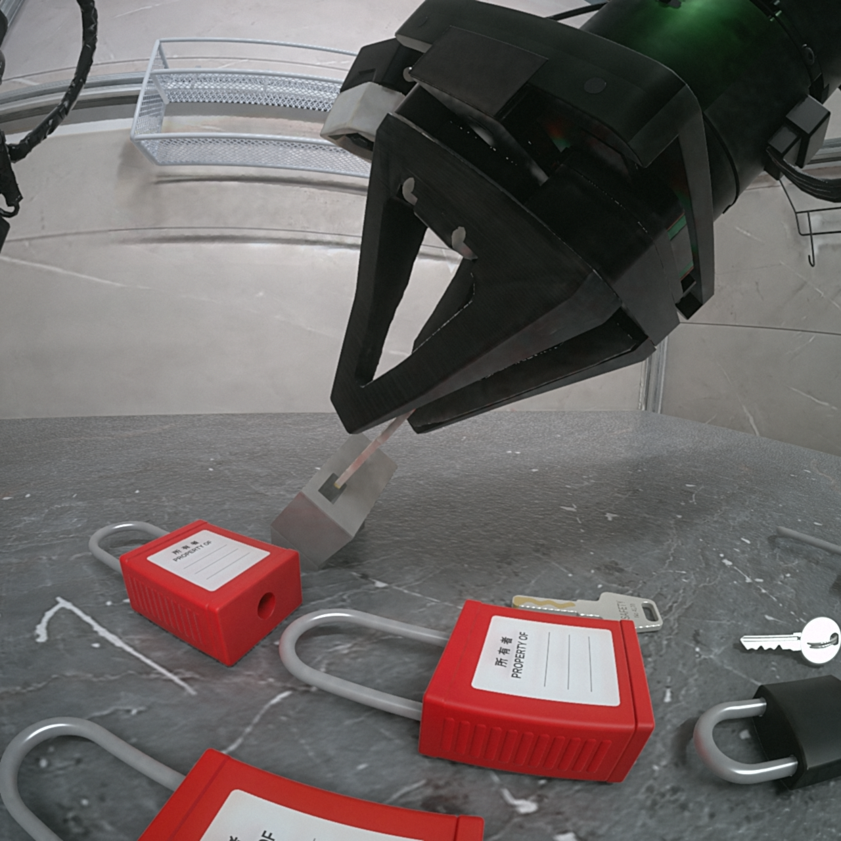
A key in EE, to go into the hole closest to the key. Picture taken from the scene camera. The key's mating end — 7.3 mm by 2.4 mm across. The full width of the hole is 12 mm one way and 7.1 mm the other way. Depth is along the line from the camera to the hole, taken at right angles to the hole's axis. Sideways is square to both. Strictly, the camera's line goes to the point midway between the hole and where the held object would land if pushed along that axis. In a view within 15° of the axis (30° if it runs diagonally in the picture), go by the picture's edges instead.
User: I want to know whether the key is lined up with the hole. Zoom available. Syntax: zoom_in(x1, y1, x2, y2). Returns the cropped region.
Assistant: zoom_in(300, 430, 400, 530)
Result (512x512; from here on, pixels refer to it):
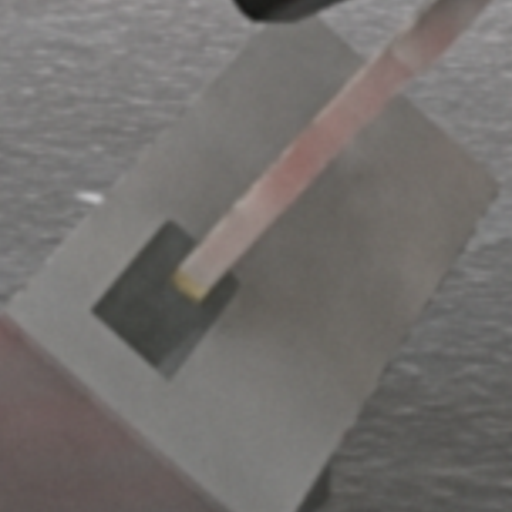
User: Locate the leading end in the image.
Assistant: (195, 275)
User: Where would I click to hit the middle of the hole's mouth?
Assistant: (168, 296)
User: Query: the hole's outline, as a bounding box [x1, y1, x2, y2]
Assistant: [88, 215, 244, 382]
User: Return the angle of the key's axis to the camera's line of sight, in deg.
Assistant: 47
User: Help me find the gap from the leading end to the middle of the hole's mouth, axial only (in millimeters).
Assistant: 1
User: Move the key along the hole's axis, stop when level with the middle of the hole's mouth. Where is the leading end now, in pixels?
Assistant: (185, 285)
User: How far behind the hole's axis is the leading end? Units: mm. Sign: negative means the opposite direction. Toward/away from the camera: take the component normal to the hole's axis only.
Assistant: 2
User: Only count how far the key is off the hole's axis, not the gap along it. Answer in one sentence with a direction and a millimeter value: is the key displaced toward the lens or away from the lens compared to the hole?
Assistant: It is displaced 2 mm away from the lens.
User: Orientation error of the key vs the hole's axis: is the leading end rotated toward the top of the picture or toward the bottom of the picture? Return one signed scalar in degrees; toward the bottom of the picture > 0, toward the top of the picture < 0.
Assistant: 2
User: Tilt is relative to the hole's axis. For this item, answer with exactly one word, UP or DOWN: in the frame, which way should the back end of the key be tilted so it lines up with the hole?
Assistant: DOWN
